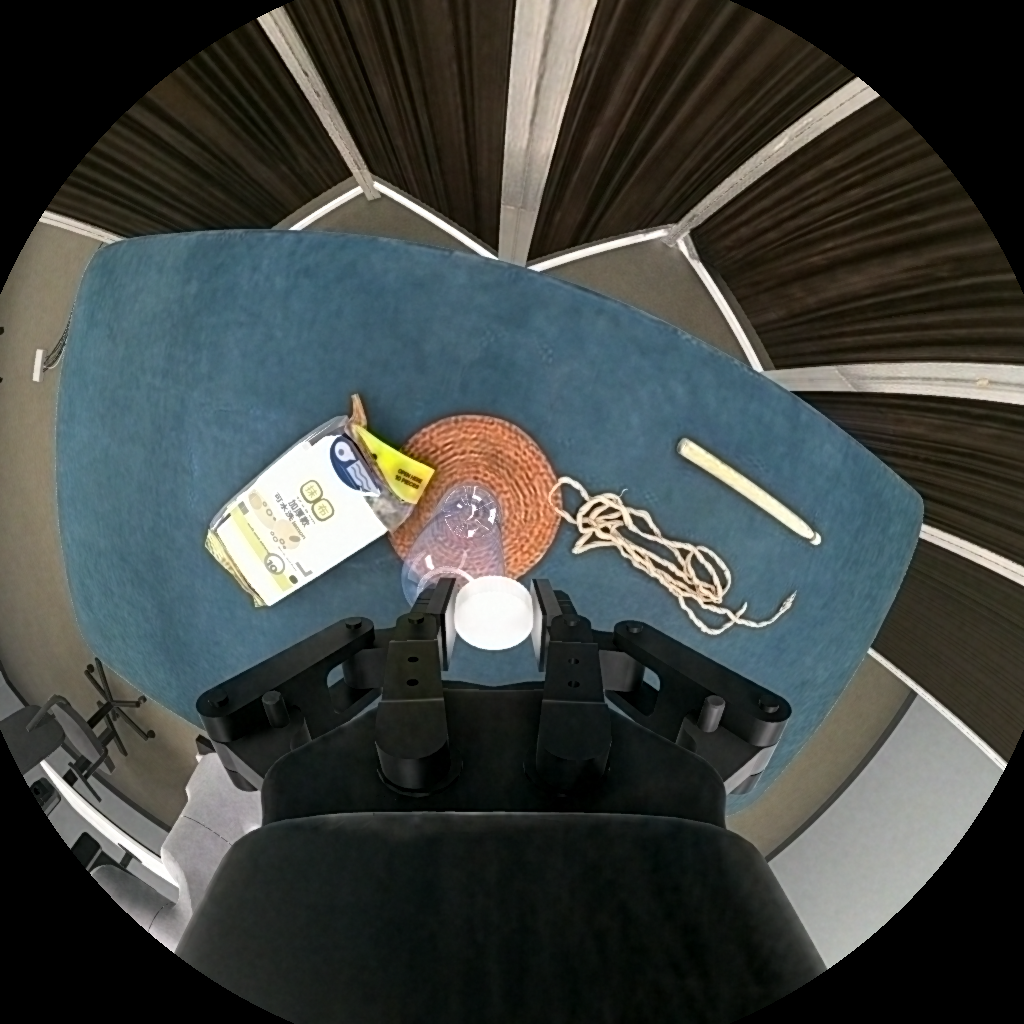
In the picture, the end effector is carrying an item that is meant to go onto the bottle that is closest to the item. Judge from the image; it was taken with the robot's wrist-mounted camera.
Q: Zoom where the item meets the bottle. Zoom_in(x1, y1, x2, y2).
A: zoom_in(370, 510, 620, 760)
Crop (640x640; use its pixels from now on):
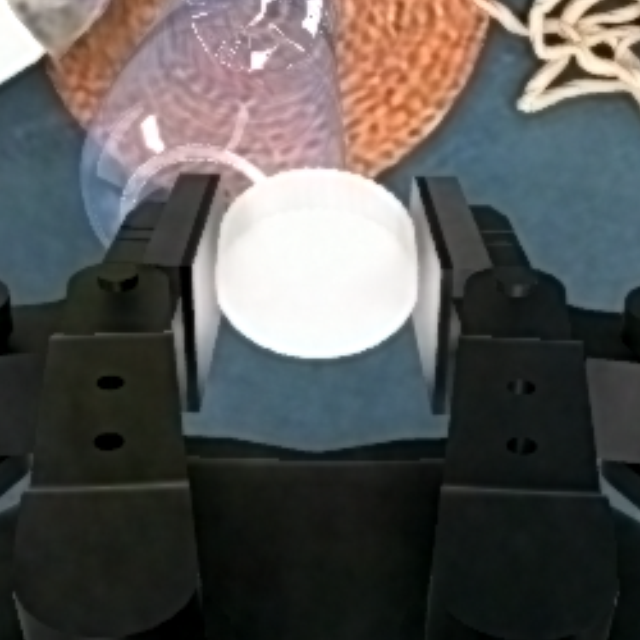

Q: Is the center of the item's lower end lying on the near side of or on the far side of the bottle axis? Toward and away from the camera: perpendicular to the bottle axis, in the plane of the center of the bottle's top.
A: near side

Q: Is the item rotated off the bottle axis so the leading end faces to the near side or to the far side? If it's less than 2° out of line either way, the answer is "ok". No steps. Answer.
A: near side

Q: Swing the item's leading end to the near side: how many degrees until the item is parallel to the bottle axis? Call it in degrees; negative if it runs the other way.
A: -12
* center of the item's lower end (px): (317, 245)
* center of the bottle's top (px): (201, 222)
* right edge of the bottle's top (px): (285, 233)
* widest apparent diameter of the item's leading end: 199 px
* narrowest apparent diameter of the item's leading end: 148 px
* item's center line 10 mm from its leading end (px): (317, 289)
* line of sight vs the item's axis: 41°
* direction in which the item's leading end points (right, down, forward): [-0.03, -0.45, 0.89]
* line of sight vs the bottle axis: 28°
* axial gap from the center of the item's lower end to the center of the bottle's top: 22.5 mm
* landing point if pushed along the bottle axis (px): (317, 185)
